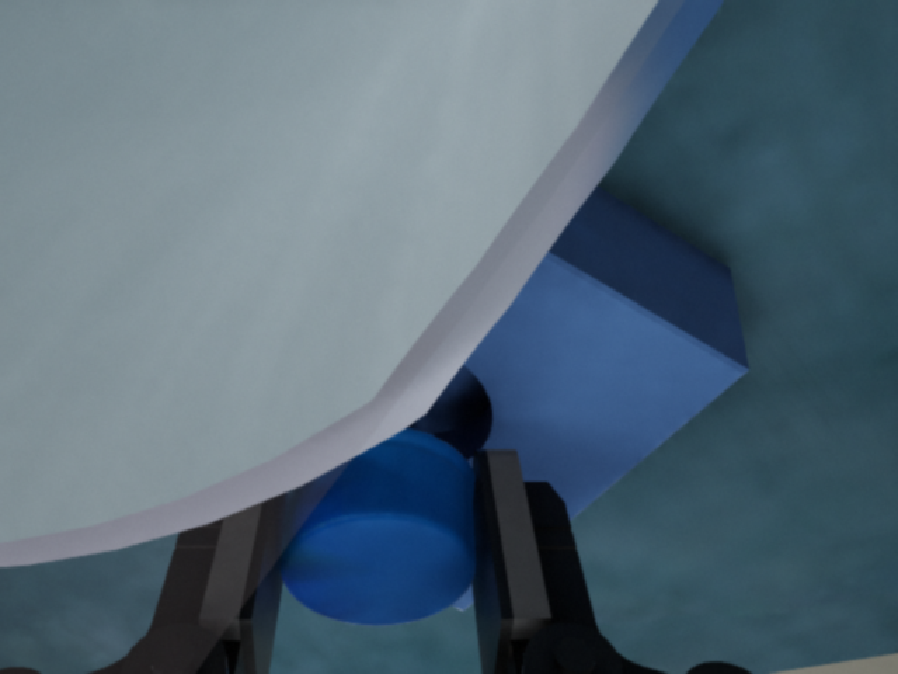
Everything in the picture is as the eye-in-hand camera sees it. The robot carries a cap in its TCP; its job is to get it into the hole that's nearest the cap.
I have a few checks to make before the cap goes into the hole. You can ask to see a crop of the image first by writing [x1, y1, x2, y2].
[210, 190, 630, 610]
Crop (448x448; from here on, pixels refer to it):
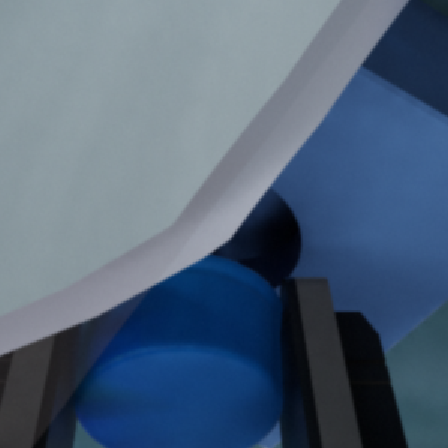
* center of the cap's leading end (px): (181, 317)
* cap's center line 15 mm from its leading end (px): (179, 396)
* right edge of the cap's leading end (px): (282, 329)
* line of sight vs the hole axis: 46°
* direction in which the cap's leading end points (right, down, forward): [-0.04, -0.64, 0.77]
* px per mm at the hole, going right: 5.9
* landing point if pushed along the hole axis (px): (200, 245)

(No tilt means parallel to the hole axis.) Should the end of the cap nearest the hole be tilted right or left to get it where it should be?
right

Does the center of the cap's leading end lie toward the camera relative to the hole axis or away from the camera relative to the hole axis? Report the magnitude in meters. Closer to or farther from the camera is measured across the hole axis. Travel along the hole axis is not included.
away, 0.0028 m
